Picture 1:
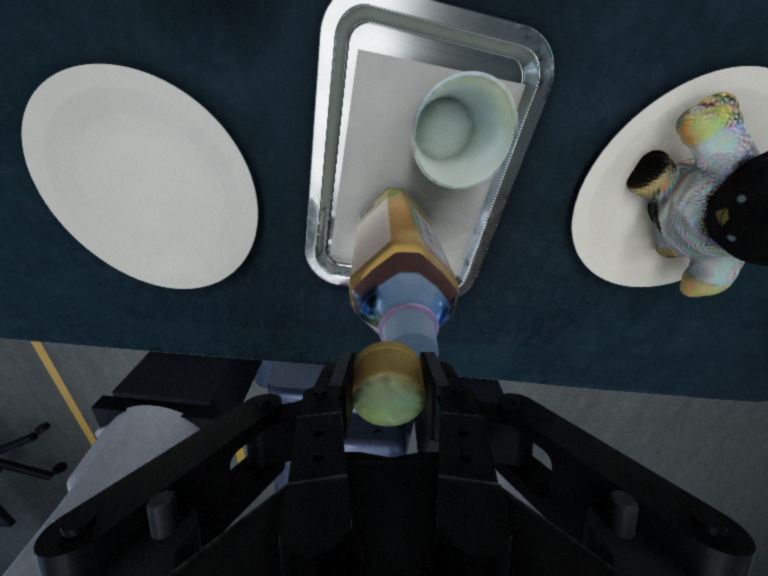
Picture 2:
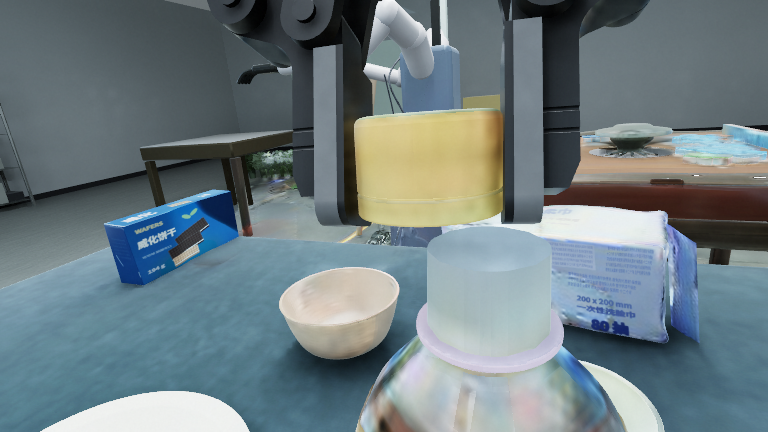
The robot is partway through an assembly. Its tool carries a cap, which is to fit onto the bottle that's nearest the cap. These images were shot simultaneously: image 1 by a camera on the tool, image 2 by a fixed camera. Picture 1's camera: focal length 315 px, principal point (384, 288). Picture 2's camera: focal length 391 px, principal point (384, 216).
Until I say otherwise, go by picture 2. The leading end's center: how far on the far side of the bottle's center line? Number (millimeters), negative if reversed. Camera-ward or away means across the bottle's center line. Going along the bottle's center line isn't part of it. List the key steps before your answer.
Picture 2: leading end at (429, 209), bottle at (487, 245)
Picture 1: leading end at (387, 368), bottle at (411, 354)
Let g be the gap along the axis, d the offset away from picture 2's camera, and s the offset to the right in picture 2
s ≈ -12.6 mm
In picture 2 it looks 8.0 mm out along the axis: 0.93 g + 0.37 d + 0.03 s = 8.0
In picture 1 it looks 5.3 mm out along the axis: 0.67 g - 0.74 d + 0.05 s = 5.3
Solving: g = 9.0 mm, d = 0.1 mm
So: +0.1
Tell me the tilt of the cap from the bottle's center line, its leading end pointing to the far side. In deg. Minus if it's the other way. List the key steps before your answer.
If it were straight, the cap would be seen about 74° from end-on
It's seen about 78° from end-on
Its tail end leans 78 - 74 = 4° to the far side, so its leading end points to the near side
So: -4
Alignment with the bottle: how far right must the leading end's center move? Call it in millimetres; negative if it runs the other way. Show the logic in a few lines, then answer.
Leading end at (429, 209), bottle at (487, 245)
Gap along the axis ≈ 8.9 mm
Pushed straight on, it lands at (431, 246)
Its miss has a component of 55.6 px left
Scale that way ≈ 4.42 px/mm
Offset = 55.6 / 4.42 = 12.6 mm
So: +12.6
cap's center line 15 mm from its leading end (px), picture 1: (388, 390)
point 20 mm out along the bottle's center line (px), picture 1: (415, 384)
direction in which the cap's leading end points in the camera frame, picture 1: [-0.01, -0.44, 0.90]
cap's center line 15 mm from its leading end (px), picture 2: (426, 142)
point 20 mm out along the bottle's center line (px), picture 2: (486, 157)
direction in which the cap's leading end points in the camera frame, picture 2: [0.06, 0.97, 0.22]
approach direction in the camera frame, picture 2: [0.08, 0.95, 0.29]
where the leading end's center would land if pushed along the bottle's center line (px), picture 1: (387, 355)
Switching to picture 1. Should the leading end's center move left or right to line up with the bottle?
right
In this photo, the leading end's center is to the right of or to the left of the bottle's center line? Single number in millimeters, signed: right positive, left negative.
-12.6
